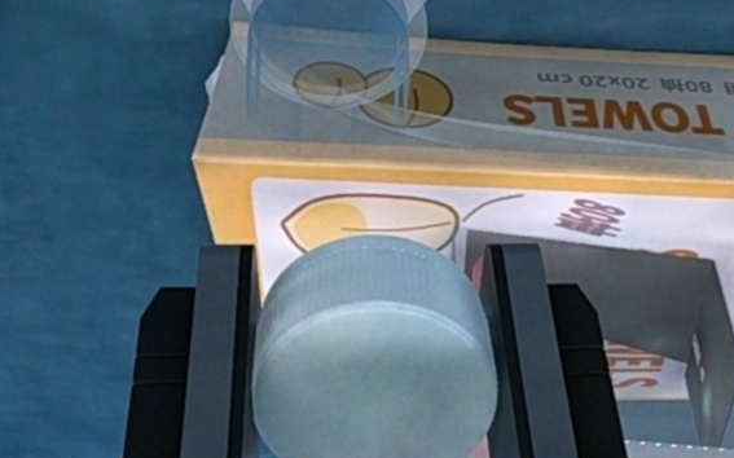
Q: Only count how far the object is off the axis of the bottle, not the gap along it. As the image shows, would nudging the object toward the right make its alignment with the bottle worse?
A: Yes
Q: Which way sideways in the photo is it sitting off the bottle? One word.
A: right
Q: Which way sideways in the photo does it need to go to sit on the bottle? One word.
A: left
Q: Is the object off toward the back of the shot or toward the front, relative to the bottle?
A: Toward the back
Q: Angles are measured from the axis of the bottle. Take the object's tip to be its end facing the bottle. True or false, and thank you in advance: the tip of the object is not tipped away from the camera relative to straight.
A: False
